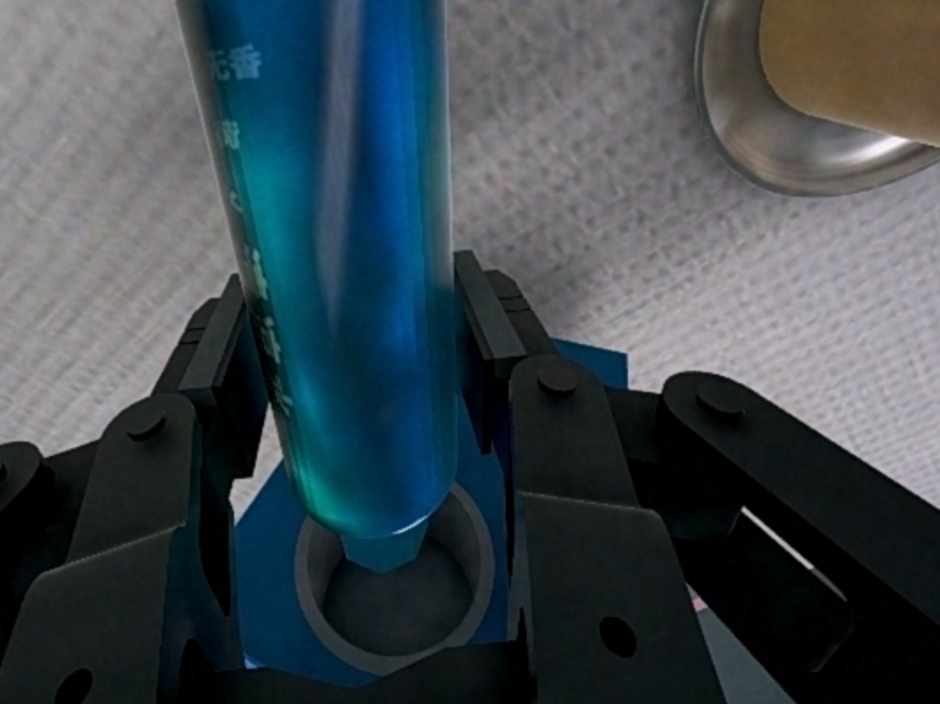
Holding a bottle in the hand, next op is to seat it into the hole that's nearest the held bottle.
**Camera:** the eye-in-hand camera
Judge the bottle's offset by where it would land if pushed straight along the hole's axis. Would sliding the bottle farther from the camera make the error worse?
Yes
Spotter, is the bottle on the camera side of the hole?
No
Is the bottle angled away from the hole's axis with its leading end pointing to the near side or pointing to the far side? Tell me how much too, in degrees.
Near side, 5 degrees
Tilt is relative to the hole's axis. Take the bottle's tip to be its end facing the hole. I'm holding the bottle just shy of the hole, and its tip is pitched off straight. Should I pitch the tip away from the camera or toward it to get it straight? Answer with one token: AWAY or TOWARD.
AWAY
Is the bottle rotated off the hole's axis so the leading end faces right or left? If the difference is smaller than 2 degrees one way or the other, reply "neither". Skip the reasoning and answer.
neither
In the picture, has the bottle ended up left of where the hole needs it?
Yes
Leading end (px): [382, 525]
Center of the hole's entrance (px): [393, 546]
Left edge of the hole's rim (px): [307, 557]
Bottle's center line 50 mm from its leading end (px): [362, 371]
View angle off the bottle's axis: 35 degrees
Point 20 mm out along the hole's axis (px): [388, 499]
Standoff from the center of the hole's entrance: 2 mm
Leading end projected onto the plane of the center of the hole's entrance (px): [383, 530]
